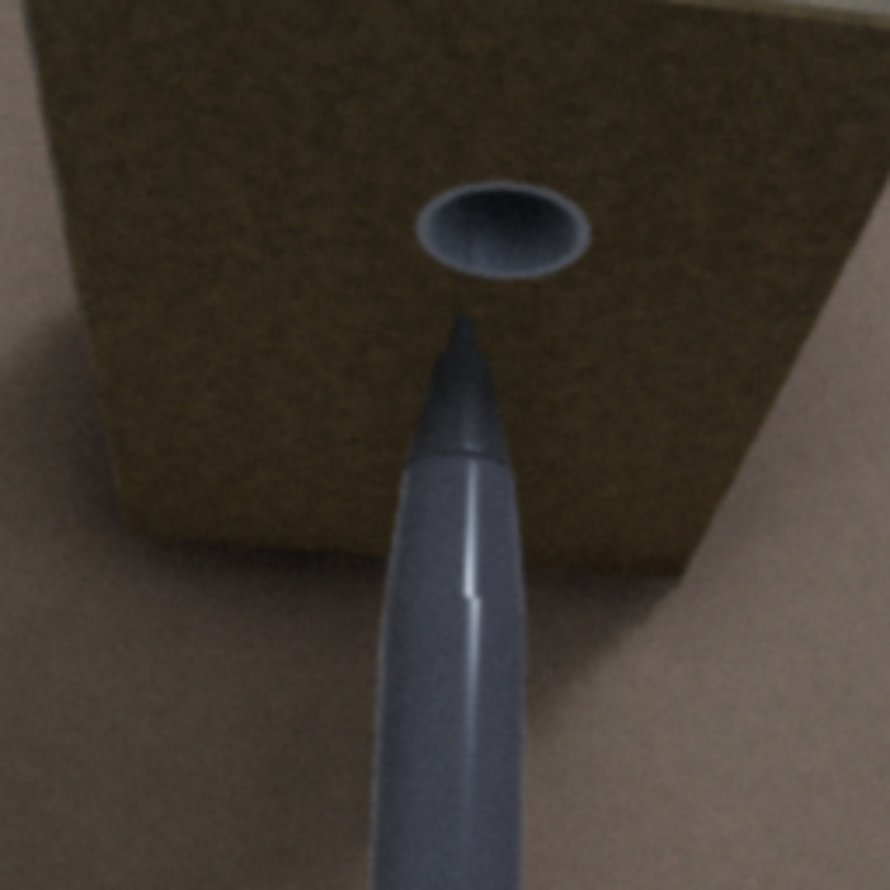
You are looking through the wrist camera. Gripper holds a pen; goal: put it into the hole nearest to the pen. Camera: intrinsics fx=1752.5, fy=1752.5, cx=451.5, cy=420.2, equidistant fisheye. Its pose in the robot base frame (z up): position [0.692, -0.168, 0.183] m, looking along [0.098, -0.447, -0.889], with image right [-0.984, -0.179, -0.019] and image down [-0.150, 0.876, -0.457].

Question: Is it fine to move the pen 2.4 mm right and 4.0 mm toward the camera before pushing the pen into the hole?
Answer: Not yet. Swing the pen's rear end 3 degrees toward the camera, pivoting on its leading end. Then make that move, and slide it straight in.
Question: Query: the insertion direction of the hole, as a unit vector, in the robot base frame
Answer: [0.13, -0.99, 0.00]
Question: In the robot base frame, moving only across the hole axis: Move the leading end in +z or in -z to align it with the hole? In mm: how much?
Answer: +z, 3.9 mm
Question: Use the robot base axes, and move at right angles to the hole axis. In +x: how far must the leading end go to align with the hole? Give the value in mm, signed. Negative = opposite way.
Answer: -2.5
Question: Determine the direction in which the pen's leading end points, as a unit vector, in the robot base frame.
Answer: [0.15, -0.99, 0.05]
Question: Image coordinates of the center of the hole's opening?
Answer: [503, 232]
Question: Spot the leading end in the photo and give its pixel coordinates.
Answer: [463, 314]
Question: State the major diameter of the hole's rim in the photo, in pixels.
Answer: 151 px
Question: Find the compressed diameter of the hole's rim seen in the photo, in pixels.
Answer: 83 px
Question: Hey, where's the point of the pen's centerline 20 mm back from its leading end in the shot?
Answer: [455, 589]
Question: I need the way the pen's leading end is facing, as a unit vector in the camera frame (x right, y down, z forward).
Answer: [0.03, -0.91, 0.42]
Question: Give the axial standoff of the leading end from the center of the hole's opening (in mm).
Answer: 4.3 mm
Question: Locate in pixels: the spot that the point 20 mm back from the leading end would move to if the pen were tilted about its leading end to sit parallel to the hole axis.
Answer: [448, 584]
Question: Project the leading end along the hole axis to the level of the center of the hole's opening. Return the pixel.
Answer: [466, 261]
